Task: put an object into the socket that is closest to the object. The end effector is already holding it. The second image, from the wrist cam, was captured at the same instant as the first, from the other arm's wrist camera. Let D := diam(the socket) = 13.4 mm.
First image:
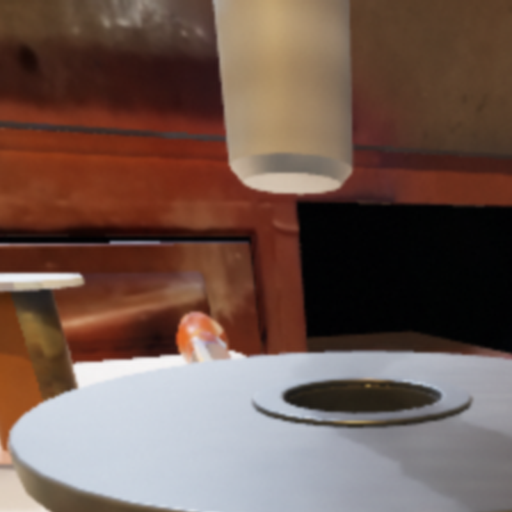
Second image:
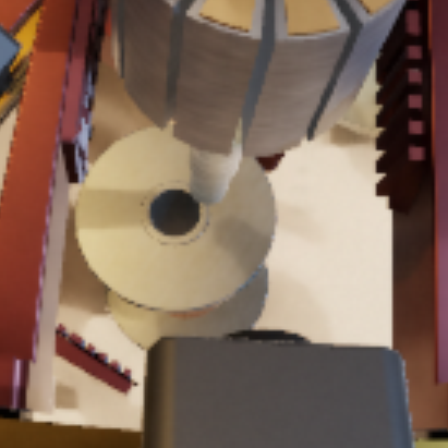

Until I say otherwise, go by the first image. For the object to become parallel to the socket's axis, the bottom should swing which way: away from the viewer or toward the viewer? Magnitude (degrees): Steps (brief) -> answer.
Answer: Bottom at (292, 184)
10 mm back along its center line: (283, 18)
If it were straight, that would be at (281, 12)
The difference has a component of 4.7 px away from the viewer
At about 4.11 px/mm, that's 4.7 / 4.11 = 1.1 mm
Its back end leans asin(1.1 / 10) = 6° that way, so its bottom points toward the viewer
Answer: 6 deg away
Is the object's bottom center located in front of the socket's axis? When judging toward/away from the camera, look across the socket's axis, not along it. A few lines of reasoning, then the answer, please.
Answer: The first image: bottom at (292, 184), socket at (362, 394)
The second image: bottom at (207, 187), socket at (175, 212)
Let g be the gap along the axis, d the offset away from the first image's camera, and s the offset to the right in the first image
s ≈ -5.1 mm
In the first image it looks 16.0 mm out along the axis: 0.98 g + 0.2 d + 0.01 s = 16.0
In the second image it looks 9.2 mm across the axis (right is positive): 0.8 d - 0.6 s = 9.2
Solving: g = 14.8 mm, d = 7.7 mm
Answer: no
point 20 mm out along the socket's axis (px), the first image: (356, 81)
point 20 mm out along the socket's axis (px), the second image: (170, 183)
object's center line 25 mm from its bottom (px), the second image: (215, 151)
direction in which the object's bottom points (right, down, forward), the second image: [-0.18, 0.48, 0.86]
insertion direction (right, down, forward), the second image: [-0.08, 0.53, 0.84]
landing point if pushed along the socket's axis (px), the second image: (208, 209)
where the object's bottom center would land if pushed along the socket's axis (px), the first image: (306, 377)
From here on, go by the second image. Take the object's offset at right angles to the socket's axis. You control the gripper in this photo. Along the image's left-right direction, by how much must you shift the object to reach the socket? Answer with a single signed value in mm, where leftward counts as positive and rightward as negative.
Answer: +9.2 mm
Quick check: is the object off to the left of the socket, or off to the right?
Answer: It's off to the right.
